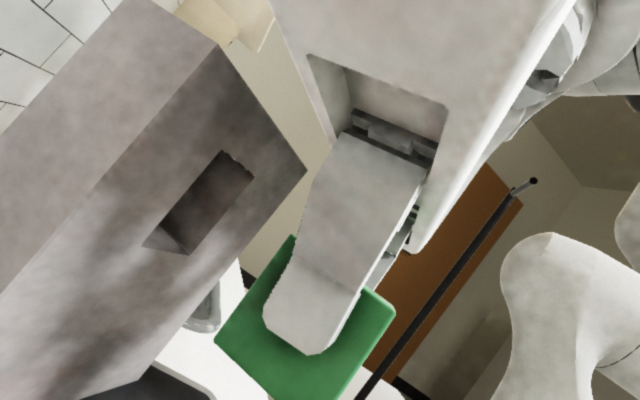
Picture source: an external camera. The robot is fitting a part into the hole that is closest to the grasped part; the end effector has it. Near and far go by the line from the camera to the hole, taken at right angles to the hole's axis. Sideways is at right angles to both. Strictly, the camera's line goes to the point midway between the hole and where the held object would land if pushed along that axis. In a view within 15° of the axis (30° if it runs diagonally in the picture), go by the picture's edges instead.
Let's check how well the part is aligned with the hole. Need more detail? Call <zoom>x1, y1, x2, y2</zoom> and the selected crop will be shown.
<zoom>50, 80, 370, 400</zoom>
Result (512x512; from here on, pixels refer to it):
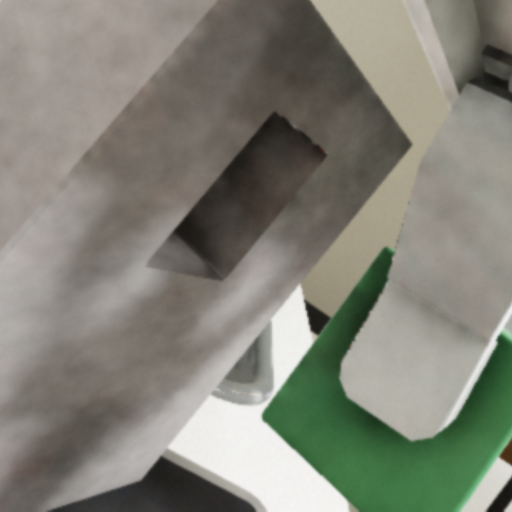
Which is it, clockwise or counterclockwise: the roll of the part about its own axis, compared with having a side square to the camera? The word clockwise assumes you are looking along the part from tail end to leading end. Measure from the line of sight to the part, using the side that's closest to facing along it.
Counterclockwise
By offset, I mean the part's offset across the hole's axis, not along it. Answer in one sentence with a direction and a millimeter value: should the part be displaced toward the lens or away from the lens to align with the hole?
It should be displaced 5.9 mm toward the lens.
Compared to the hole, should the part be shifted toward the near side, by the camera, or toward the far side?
Toward the near side, 5.9 mm.
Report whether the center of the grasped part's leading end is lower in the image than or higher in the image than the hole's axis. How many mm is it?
Lower, 5.3 mm
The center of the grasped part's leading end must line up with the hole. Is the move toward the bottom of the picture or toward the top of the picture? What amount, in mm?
Up, 5.3 mm
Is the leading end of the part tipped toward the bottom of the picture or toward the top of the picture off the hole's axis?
Down
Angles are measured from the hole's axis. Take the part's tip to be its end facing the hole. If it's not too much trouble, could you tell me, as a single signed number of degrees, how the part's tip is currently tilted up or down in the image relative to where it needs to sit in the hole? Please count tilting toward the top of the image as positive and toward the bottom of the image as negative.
-3°
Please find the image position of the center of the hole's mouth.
(247, 203)
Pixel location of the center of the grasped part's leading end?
(344, 328)
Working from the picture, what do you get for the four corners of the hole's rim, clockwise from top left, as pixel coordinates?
(275, 109), (328, 154), (223, 281), (143, 266)
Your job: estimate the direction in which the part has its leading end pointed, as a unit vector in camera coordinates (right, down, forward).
[-0.79, -0.55, 0.28]
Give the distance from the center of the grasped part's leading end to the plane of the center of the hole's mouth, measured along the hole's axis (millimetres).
33.2 mm
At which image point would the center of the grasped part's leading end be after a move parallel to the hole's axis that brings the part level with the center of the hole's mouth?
(239, 231)
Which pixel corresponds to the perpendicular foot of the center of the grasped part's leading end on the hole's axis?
(357, 302)
